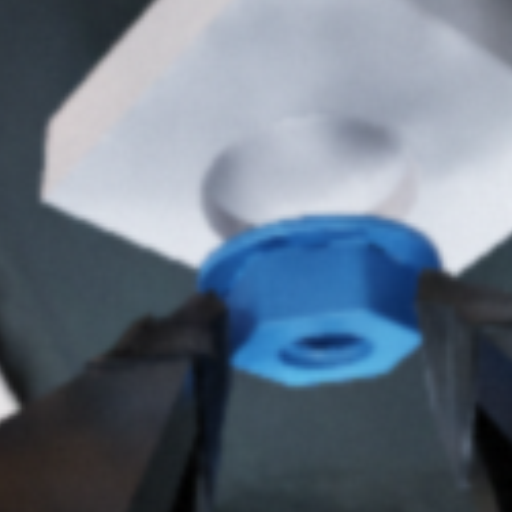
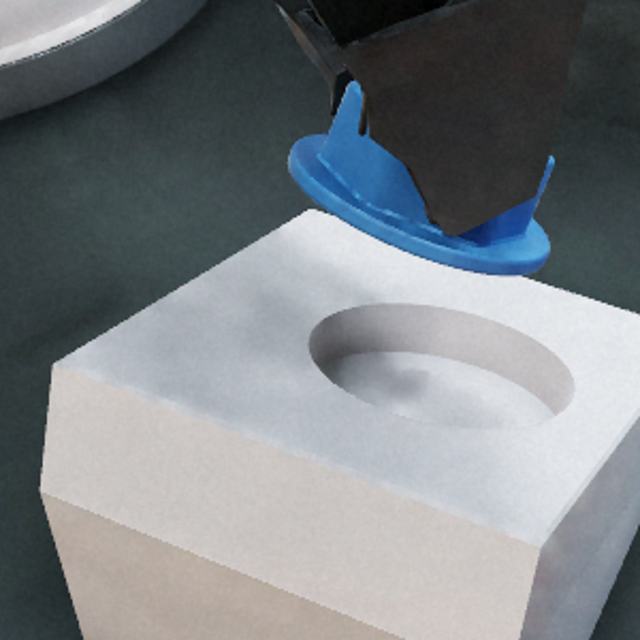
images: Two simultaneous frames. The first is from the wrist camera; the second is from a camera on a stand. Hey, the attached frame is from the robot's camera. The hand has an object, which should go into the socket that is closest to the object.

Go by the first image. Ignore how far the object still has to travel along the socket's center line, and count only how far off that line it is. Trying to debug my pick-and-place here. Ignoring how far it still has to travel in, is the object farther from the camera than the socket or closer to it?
Closer
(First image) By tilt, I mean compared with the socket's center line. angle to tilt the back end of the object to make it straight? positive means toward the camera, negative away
+12°
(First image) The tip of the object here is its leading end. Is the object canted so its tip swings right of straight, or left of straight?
Right
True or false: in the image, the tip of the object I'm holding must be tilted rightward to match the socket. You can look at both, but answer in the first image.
False
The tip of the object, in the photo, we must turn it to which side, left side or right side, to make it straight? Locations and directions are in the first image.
left
